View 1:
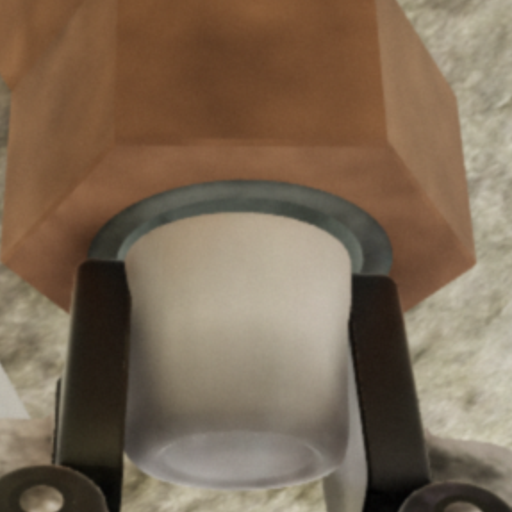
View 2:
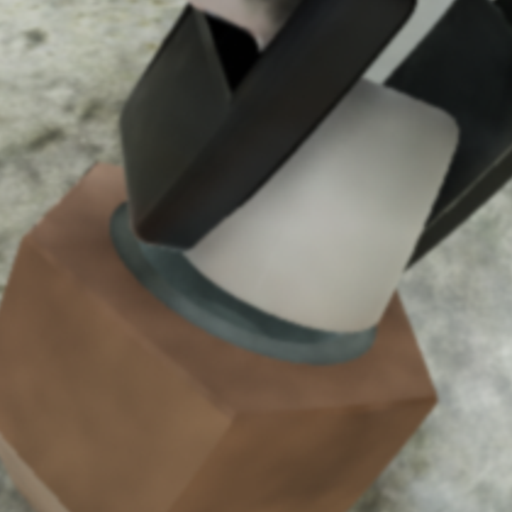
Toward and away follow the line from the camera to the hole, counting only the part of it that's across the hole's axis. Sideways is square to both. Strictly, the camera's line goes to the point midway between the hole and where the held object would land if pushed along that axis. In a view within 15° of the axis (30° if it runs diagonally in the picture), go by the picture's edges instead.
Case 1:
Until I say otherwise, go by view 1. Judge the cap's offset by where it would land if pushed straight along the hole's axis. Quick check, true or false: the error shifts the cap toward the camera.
True
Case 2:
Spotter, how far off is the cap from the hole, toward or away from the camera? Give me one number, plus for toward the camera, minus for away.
+5 mm
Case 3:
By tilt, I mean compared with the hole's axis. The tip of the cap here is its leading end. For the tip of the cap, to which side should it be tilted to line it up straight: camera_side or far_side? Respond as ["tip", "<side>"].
["tip", "far_side"]
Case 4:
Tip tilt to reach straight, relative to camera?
5° away from the camera.
